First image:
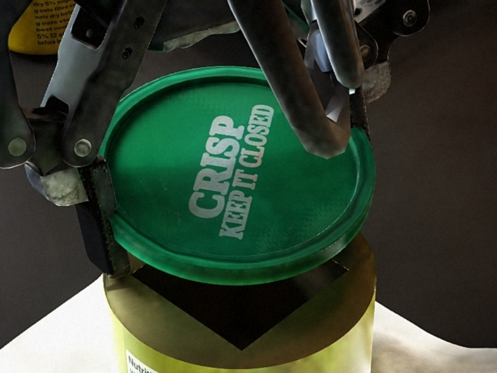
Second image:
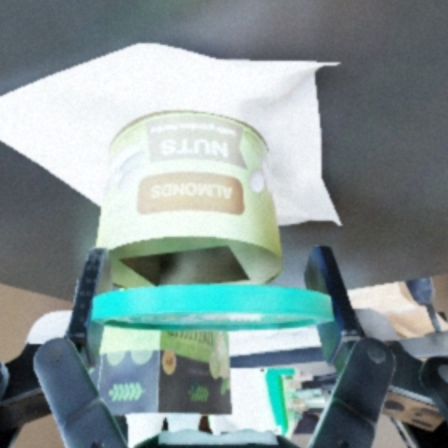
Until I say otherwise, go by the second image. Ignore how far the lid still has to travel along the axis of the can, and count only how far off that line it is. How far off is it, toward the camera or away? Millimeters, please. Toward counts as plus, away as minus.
+20 mm

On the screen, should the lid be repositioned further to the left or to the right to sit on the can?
It should be repositioned further to the left.

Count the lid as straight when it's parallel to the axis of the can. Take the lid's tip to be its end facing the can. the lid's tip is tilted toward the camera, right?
yes
